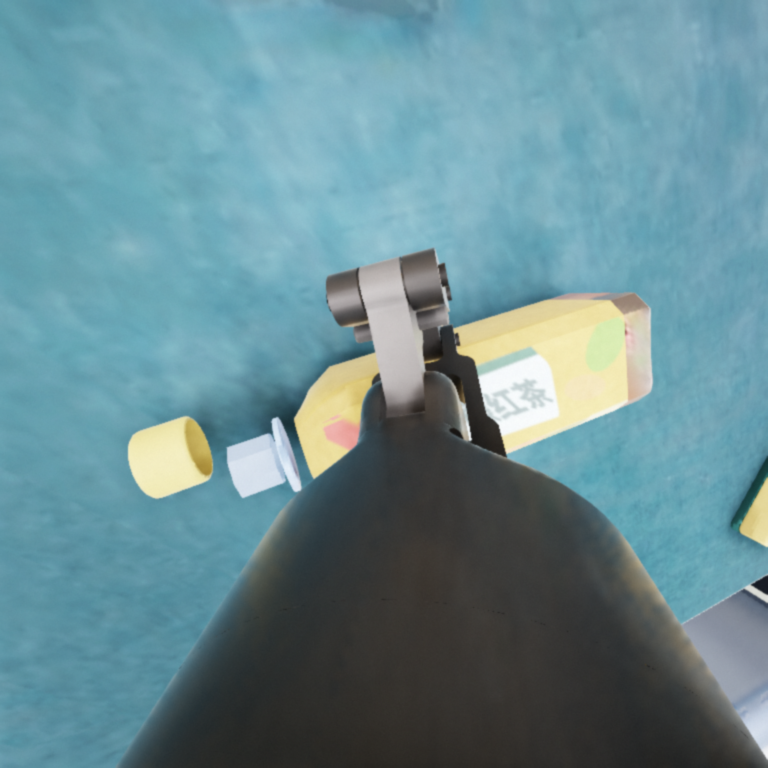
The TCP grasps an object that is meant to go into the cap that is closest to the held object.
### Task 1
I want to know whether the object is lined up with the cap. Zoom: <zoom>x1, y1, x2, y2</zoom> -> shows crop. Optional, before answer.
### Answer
<zoom>140, 330, 400, 590</zoom>
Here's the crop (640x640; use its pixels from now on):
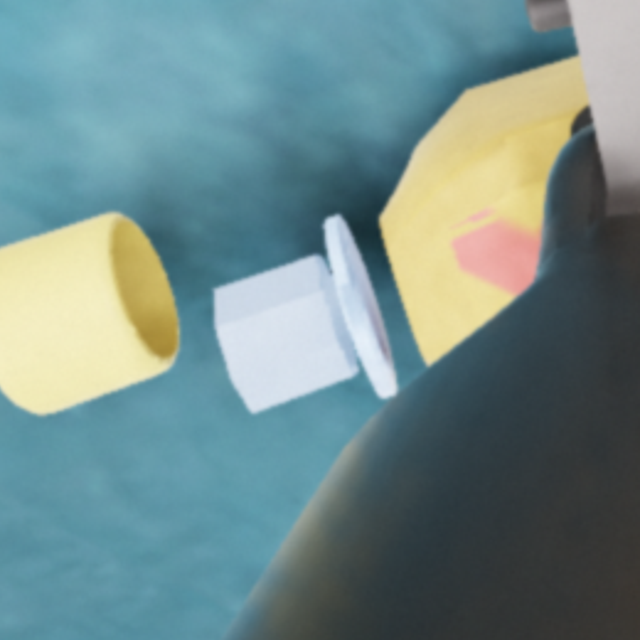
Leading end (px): (238, 348)
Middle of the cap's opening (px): (146, 288)
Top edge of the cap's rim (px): (123, 219)
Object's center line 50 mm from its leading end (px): (507, 254)
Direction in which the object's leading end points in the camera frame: [-0.93, 0.31, -0.21]

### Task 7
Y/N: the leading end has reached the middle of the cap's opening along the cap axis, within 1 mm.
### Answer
No
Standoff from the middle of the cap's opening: 10.8 mm
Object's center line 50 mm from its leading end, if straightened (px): (506, 251)
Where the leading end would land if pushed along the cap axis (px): (176, 371)

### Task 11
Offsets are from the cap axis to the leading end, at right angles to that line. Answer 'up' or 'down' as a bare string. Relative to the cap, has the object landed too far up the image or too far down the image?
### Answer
down

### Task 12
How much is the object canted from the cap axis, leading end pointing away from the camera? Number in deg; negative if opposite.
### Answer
-1
